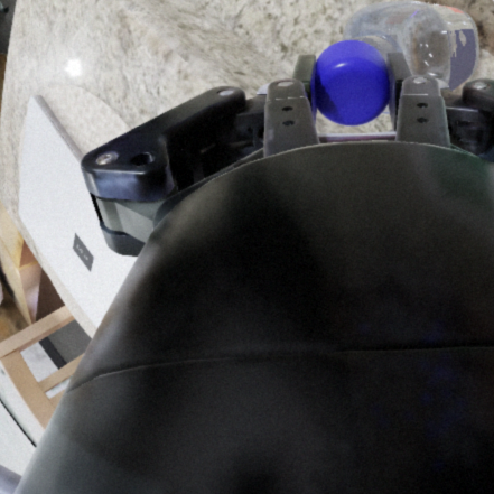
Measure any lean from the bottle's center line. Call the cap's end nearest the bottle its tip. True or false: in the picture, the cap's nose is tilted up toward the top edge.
True
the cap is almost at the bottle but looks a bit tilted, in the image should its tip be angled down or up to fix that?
its tip should be angled down.
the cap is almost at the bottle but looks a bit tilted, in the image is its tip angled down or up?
its tip is angled up.
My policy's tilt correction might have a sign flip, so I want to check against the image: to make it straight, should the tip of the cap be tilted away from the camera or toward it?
The tip should be tilted toward the camera.
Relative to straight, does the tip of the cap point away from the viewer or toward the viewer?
away
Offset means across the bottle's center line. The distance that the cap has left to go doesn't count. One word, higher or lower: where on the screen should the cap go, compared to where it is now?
higher
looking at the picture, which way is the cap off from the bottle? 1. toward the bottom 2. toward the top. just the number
1
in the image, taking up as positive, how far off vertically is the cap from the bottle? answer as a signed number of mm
-2 mm
